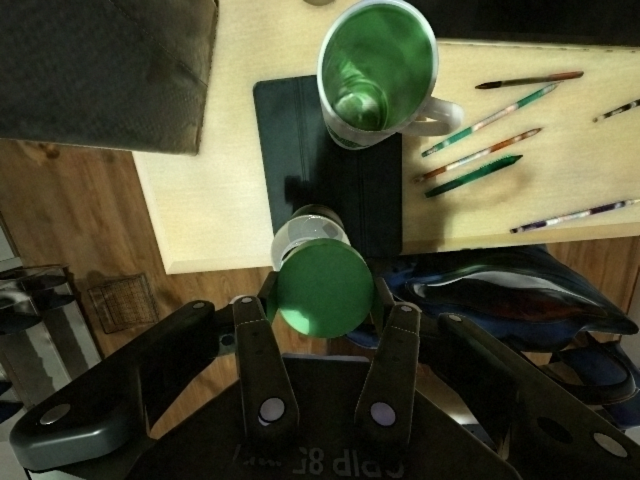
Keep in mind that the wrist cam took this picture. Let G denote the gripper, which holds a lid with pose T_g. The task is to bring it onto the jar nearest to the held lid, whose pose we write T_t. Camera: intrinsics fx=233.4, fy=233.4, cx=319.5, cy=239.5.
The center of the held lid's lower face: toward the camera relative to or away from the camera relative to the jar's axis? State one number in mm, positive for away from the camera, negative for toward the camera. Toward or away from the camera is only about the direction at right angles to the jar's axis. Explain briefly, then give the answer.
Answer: Leading end at (324, 282), jar at (308, 272)
Gap along the axis ≈ 37.3 mm
Pushed straight on, it lands at (324, 262)
Its miss has a component of 11.0 px toward the camera
Scale that way ≈ 1.13 px/mm
Offset = 11.0 / 1.13 = 9.7 mm
=> -9.7
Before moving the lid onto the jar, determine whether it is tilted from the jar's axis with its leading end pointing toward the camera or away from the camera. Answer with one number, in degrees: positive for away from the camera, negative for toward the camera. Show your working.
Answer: If it were straight, the lid would be seen about 25° from end-on
It's seen about 20° from end-on
Its rear end leans 25 - 20 = 5° toward the camera, so its leading end points away from the camera
=> 5
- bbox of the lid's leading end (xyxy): [279, 238, 369, 324]
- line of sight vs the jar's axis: 23 deg
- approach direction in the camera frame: [0.03, -0.25, 0.97]
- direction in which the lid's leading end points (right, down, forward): [0.01, -0.16, 0.99]
